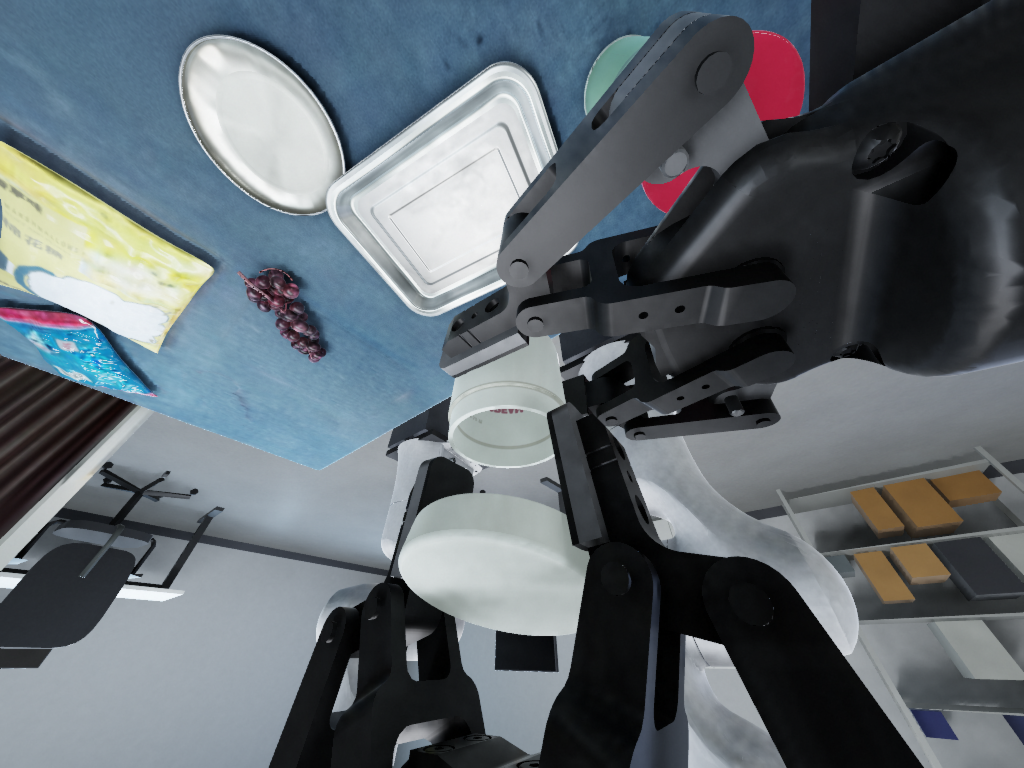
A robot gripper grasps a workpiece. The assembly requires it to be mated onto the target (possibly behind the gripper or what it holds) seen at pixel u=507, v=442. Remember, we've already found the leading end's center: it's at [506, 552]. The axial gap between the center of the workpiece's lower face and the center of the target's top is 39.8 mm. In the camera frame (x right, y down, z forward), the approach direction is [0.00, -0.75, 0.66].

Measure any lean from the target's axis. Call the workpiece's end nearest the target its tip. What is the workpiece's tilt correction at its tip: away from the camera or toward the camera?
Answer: The tip needs 13.0° toward the camera.

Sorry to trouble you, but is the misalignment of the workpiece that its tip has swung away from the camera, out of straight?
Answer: Yes

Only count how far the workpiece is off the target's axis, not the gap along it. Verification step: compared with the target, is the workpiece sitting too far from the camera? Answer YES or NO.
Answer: NO

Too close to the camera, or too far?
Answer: Too close.
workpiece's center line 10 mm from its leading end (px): [499, 593]
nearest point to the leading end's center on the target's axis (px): [506, 559]
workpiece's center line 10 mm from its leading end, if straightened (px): [505, 596]
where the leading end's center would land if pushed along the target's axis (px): [508, 430]
